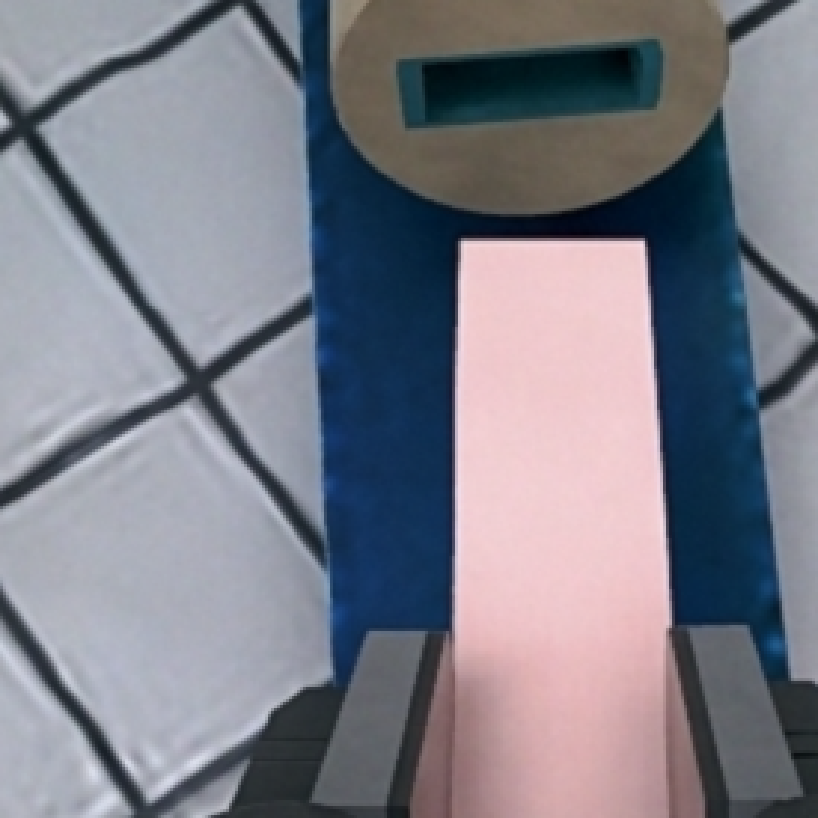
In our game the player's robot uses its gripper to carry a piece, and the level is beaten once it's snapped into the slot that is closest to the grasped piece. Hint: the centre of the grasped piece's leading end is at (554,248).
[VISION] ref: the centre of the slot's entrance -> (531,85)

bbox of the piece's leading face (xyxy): [460, 236, 646, 259]
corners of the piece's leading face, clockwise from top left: (460,239), (646,236), (645,256), (462,259)
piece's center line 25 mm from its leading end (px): (556,466)
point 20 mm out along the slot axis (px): (546,224)
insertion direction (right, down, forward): [-0.09, -0.80, 0.60]
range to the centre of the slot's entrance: 20.1 cm
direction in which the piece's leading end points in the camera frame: [-0.01, -0.86, 0.51]
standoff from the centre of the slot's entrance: 21 mm
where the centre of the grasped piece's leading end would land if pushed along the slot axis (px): (538,99)
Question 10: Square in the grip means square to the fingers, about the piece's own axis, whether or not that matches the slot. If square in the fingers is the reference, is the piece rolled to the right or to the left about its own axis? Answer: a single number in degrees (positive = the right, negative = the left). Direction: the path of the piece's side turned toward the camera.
-1
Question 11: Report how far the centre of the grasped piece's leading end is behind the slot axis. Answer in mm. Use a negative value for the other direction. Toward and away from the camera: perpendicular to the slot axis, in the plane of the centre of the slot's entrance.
2
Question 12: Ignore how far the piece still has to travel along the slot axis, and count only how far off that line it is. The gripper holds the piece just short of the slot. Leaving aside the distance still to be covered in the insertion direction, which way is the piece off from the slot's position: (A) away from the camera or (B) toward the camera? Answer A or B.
A
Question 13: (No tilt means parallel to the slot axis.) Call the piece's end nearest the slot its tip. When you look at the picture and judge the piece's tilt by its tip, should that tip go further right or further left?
The tip should go further left.
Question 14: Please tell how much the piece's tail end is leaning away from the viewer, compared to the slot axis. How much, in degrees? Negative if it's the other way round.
6
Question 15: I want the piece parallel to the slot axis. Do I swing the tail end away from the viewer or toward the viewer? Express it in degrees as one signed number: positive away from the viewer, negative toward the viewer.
-6
